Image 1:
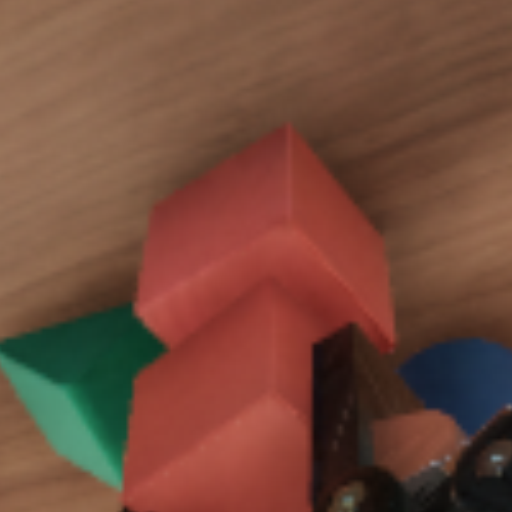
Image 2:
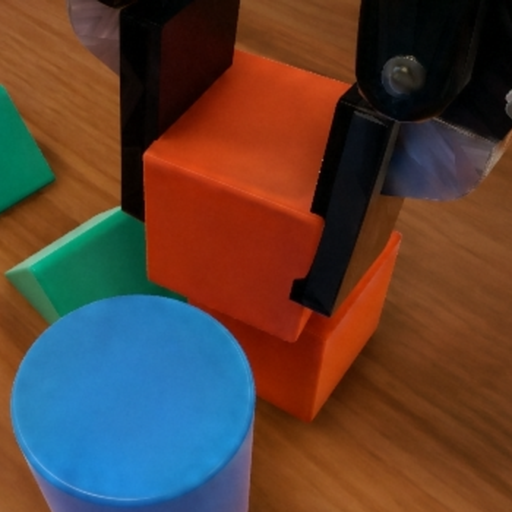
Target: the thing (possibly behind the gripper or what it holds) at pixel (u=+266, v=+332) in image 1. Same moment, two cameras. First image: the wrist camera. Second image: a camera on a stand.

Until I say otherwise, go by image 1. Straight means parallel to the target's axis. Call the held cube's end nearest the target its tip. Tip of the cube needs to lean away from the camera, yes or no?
No

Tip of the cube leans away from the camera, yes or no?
Yes

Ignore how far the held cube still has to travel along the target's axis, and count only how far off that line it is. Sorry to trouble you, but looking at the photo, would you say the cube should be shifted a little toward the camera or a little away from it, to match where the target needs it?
toward

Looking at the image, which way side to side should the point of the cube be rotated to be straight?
Right

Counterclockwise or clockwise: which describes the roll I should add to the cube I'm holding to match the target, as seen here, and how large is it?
Clockwise, 6°.

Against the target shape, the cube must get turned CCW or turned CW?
CW

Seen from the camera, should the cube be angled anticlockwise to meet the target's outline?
No

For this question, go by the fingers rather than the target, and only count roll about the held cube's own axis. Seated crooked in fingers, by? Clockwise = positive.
-5°
